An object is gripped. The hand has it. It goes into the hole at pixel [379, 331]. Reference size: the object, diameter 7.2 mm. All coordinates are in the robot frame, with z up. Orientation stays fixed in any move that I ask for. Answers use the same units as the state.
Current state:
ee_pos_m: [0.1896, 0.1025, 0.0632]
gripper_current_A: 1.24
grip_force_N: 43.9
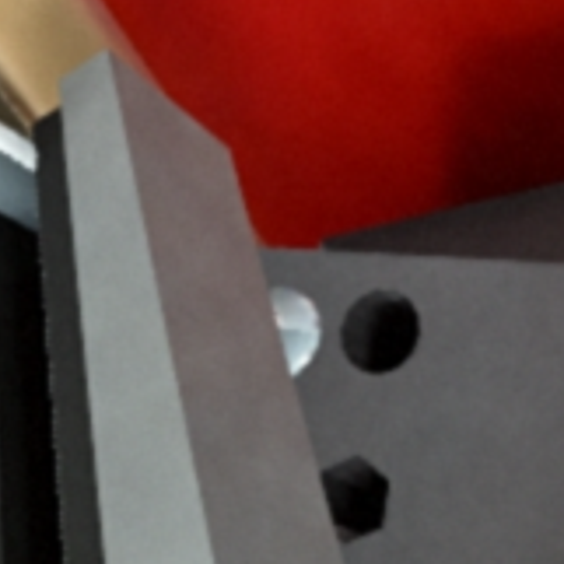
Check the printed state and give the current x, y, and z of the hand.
[0.1896, 0.1025, 0.0632]
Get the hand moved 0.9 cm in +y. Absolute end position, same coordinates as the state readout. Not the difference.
[0.1896, 0.1115, 0.0632]
